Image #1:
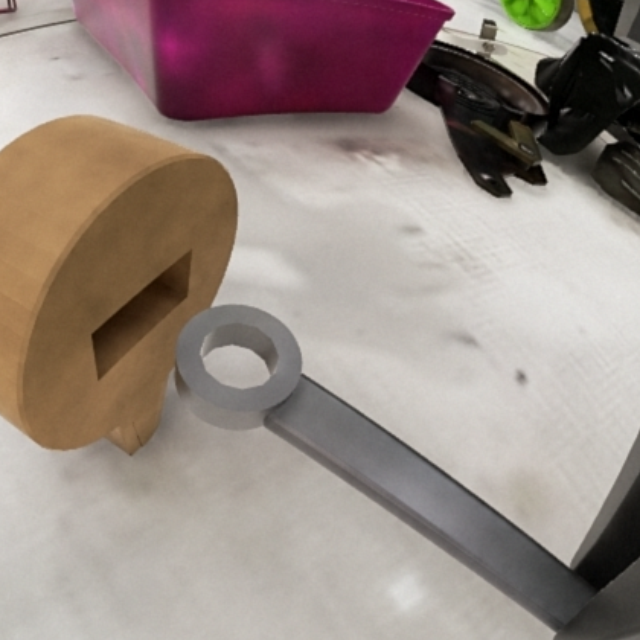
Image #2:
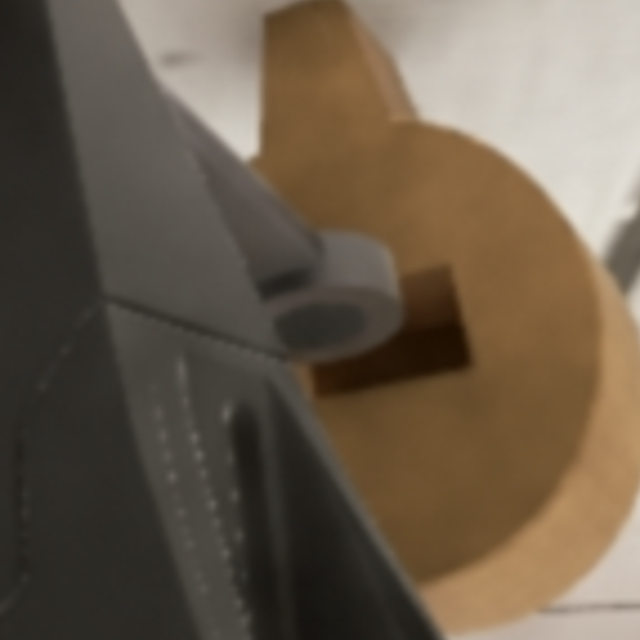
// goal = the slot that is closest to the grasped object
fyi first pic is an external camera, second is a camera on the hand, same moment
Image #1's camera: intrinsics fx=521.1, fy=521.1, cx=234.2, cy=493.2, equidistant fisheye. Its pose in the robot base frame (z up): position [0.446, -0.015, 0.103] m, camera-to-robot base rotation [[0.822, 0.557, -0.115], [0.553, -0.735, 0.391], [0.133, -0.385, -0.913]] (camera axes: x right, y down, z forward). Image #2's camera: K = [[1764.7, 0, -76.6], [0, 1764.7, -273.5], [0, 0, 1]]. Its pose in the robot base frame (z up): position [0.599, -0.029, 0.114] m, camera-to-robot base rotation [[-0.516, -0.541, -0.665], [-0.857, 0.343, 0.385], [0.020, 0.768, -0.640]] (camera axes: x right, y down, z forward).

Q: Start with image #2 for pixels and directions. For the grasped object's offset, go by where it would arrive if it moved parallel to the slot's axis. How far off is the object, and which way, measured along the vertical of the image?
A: 2.2 mm toward the bottom
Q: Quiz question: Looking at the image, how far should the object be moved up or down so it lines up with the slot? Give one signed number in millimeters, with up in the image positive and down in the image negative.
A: +2.2 mm
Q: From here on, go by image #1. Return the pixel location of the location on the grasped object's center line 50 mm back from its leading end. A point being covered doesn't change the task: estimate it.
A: (476, 525)
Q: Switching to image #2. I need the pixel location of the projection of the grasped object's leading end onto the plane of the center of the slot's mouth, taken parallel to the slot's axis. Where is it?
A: (373, 355)
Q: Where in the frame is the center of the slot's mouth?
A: (359, 337)
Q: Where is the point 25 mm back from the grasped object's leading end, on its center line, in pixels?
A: (242, 239)
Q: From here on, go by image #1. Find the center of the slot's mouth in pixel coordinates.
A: (145, 312)
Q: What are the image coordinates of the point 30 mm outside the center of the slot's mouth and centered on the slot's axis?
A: (311, 414)
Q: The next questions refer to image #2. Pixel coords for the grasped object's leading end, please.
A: (344, 329)
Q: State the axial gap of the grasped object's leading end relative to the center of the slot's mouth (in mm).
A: 8.7 mm
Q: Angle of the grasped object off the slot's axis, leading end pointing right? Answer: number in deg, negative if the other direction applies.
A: 2
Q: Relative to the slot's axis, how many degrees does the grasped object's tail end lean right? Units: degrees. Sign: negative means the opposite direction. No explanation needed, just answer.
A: -2
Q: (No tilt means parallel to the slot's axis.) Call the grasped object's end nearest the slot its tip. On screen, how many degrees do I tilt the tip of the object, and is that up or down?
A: 2°, up
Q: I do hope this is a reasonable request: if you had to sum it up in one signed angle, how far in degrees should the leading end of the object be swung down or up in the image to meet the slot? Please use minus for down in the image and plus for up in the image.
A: +2°
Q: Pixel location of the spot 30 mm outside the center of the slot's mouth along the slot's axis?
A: (251, 242)
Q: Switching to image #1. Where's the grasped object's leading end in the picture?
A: (186, 334)
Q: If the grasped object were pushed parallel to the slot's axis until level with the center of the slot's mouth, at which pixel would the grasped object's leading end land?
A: (140, 307)
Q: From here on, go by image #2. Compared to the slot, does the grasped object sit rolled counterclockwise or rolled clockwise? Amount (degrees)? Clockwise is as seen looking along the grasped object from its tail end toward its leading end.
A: counterclockwise, 4°
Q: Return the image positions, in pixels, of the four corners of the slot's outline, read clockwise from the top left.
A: (254, 309), (450, 263), (473, 367), (268, 409)
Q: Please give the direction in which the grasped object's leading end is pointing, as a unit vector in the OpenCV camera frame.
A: [0.54, 0.56, 0.62]
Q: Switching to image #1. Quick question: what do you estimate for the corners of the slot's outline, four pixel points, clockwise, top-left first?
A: (91, 334), (192, 248), (187, 296), (98, 381)
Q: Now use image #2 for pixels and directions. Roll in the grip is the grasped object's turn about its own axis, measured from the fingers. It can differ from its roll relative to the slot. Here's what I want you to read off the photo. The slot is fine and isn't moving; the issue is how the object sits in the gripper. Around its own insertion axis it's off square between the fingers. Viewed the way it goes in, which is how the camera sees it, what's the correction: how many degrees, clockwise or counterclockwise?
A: 9 degrees clockwise
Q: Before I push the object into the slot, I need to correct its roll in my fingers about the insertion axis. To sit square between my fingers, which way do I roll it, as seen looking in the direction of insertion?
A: Clockwise
